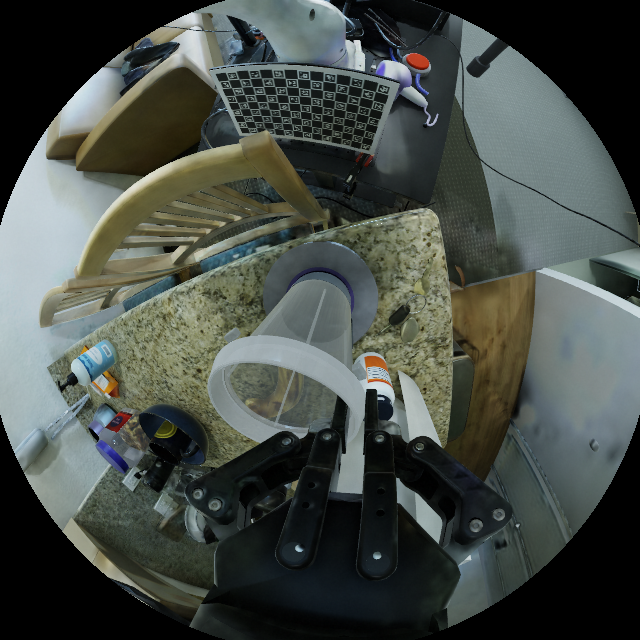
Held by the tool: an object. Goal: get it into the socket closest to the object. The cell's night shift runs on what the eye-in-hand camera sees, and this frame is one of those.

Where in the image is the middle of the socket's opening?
(319, 301)
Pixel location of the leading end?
(320, 300)
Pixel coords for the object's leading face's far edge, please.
(312, 324)
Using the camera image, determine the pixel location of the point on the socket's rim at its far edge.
(310, 328)
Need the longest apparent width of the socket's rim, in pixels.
63 px
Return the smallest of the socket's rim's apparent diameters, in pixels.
59 px
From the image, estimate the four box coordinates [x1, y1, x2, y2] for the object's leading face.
[290, 271, 350, 326]
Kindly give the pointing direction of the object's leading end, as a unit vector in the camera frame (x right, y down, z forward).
[0.16, -0.52, 0.84]
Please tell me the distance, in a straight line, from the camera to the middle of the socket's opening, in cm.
27.4 cm
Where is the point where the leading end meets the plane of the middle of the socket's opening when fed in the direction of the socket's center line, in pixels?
(320, 298)
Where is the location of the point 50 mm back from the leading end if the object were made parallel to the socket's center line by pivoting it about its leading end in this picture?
(315, 316)
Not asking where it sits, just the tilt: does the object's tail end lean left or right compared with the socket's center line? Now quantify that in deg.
Left, 1°
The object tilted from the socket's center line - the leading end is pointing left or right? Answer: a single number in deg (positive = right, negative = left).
+1
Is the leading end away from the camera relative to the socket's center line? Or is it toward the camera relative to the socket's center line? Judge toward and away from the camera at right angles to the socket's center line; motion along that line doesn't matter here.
Toward
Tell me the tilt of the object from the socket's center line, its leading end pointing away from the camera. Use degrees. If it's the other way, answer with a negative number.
-10
